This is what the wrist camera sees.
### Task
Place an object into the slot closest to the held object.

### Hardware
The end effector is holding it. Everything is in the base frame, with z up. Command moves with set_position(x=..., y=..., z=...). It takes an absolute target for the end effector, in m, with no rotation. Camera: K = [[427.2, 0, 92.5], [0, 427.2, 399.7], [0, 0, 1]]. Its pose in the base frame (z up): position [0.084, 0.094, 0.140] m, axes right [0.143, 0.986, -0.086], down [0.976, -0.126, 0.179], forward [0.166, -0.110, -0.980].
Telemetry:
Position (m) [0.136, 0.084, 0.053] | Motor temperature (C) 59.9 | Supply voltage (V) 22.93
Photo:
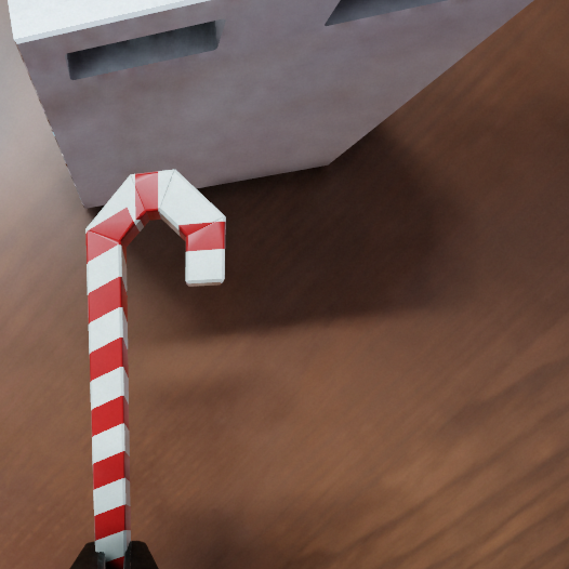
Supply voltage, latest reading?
22.93 V
